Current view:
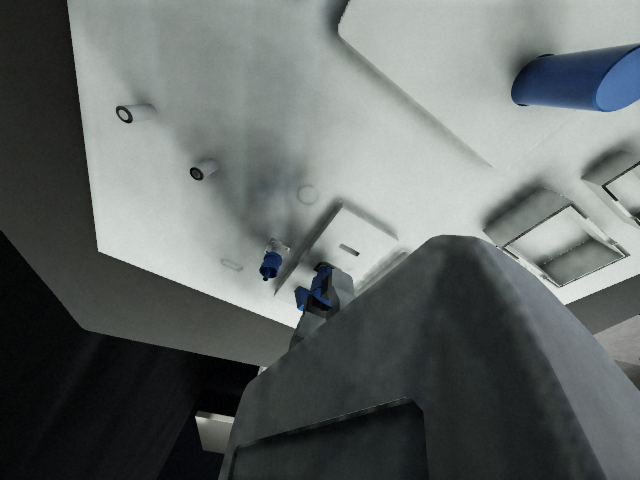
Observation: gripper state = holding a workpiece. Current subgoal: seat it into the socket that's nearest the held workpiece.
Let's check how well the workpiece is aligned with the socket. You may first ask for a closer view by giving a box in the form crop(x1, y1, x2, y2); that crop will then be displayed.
crop(270, 210, 370, 310)
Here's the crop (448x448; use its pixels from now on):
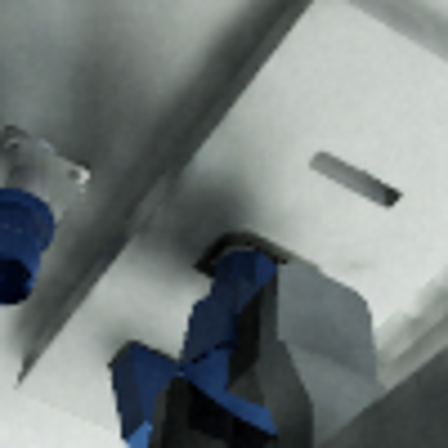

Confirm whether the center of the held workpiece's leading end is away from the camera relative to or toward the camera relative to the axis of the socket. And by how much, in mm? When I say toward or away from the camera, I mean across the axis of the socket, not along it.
0.1 mm toward
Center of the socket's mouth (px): [264, 271]
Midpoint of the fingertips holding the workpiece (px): [259, 334]
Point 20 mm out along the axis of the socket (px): [259, 356]
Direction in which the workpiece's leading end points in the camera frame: [0.14, -0.58, 0.80]
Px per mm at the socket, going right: 5.4
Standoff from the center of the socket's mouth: 2.2 mm
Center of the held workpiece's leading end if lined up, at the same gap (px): [264, 280]
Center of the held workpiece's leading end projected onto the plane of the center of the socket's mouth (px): [264, 271]
